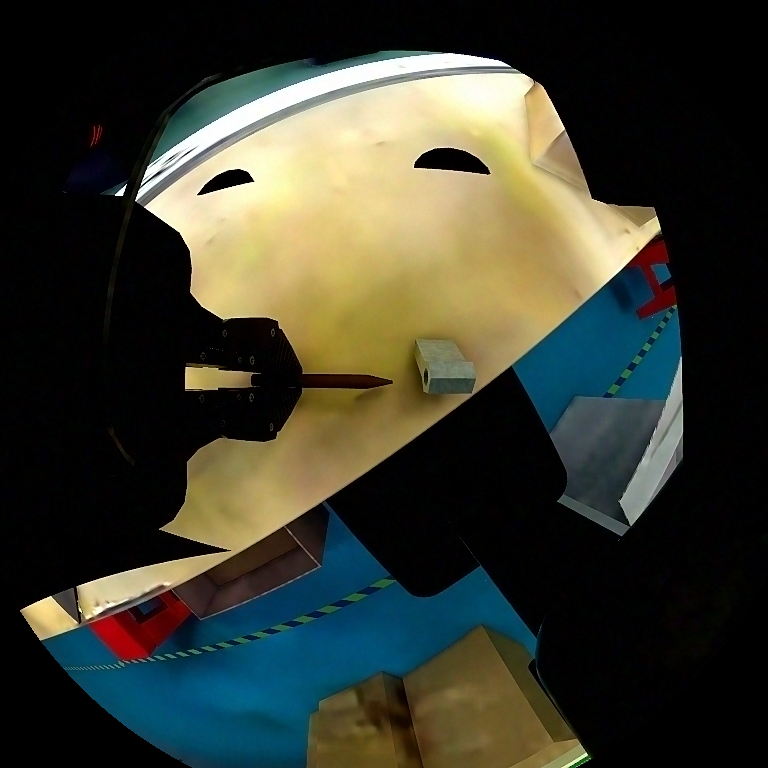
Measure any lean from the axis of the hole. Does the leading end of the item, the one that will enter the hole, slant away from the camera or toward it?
toward
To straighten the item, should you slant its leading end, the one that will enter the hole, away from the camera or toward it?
away
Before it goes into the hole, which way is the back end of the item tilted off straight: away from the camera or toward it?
The back end is tilted 9.8° away from the camera.
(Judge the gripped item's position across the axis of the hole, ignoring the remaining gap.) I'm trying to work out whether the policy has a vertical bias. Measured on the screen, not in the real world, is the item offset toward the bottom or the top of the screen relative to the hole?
Bottom
